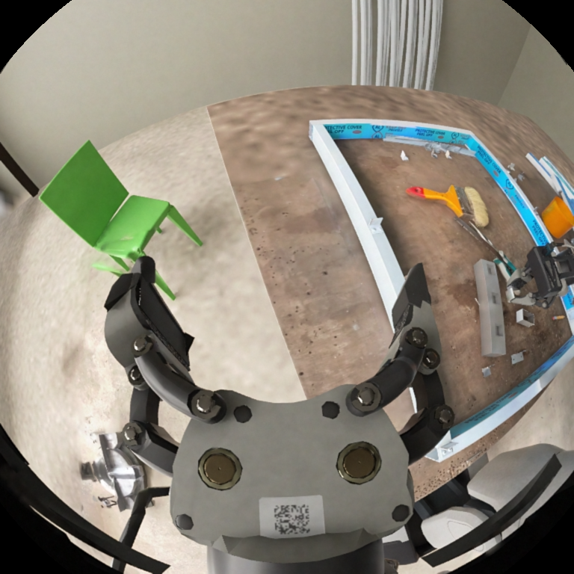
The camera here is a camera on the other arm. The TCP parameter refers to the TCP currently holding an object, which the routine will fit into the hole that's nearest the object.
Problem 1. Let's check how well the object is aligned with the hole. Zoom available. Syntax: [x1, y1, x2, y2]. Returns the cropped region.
[460, 250, 560, 350]
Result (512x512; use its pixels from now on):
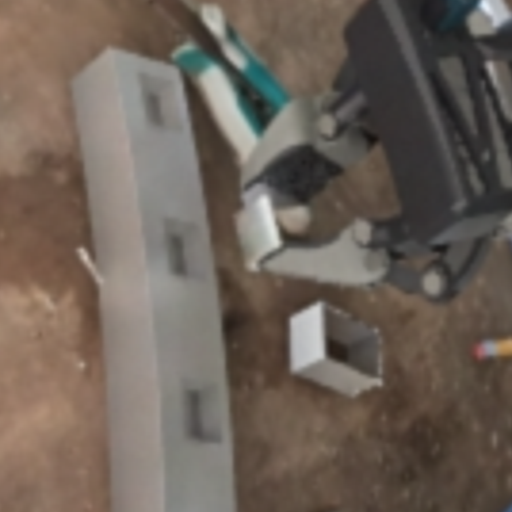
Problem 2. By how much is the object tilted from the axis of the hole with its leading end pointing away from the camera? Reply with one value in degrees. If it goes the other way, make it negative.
4
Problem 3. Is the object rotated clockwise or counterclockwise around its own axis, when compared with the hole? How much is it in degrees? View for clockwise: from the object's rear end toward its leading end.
Hard to tell from this view: somewhere between 3° clockwise and 24° counterclockwise. A closer look or another angle would help.
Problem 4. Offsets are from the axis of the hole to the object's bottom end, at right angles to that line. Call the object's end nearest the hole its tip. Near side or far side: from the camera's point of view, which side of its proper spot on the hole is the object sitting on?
Far side
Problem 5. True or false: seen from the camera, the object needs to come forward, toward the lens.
True
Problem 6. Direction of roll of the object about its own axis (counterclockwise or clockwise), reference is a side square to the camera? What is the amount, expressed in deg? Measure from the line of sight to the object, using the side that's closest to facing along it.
Can't tell exactly from this view: probably between 25° clockwise and 3° counterclockwise. I'd look again from closer, or from another side.
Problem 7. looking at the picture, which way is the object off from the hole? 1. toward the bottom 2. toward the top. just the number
1
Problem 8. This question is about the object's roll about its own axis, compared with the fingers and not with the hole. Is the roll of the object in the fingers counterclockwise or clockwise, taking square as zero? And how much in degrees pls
Can't tell exactly from this view: somewhere between 10° clockwise and 17° counterclockwise. I'd look again from closer, or from another side.
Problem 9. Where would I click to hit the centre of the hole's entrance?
[185, 248]
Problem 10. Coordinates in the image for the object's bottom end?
[256, 242]
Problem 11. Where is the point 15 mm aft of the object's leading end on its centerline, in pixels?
[280, 226]
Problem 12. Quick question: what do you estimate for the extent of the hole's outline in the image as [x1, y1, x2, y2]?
[162, 215, 207, 281]
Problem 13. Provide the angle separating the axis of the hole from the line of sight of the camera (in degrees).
50°
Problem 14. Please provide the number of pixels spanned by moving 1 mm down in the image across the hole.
2.6
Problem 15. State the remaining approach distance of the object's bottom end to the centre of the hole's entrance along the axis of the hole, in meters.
0.028 m
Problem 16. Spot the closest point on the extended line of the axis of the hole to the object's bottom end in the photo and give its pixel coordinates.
[230, 220]
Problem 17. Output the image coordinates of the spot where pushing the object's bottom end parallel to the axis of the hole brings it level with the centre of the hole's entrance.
[210, 268]
